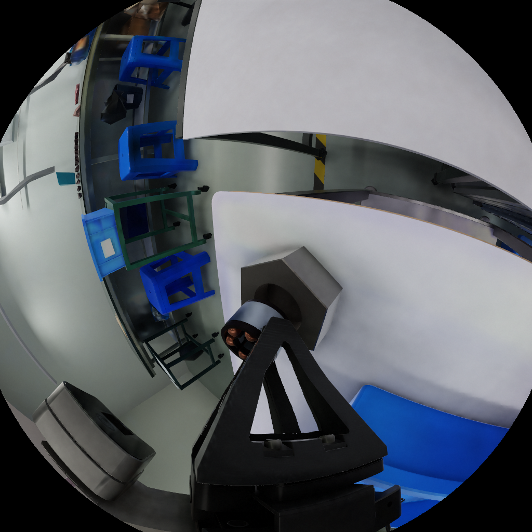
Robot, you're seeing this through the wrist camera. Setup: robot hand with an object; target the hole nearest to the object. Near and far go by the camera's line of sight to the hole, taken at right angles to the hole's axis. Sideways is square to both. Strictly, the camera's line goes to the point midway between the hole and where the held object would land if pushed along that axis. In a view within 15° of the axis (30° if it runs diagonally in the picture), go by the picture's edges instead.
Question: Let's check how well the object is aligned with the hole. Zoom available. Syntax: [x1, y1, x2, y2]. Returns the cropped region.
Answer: [210, 250, 330, 370]
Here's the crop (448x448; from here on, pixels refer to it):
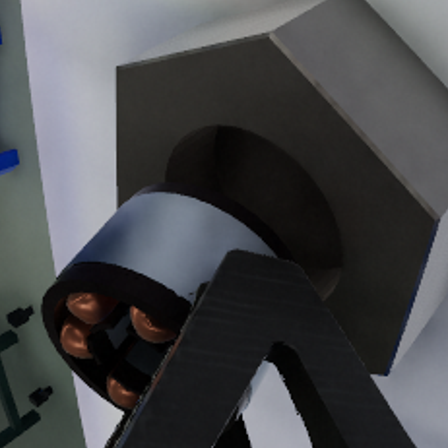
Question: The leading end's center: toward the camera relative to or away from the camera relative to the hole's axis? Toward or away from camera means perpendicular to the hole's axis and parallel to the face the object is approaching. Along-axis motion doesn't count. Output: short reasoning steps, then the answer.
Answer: Leading end at [208, 264], hole at [247, 223]
Gap along the axis ≈ 10.8 mm
Pushed straight in, it lands at [246, 233]
Its miss has a component of 7.3 px away from the camera
Scale that way ≈ 3.6 px/mm
Offset = 7.3 / 3.6 = 2.0 mm
Answer: Away
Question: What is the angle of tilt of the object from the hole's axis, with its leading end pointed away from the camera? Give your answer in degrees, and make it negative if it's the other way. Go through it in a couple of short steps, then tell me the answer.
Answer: If it were straight, the object would be seen about 54° from end-on
It's seen about 53° from end-on
Its tail end leans 54 - 53 = 1° toward the camera, so its leading end points away from the camera
Answer: 1
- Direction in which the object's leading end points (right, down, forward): [0.47, -0.47, 0.75]
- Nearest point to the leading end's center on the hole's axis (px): [210, 255]
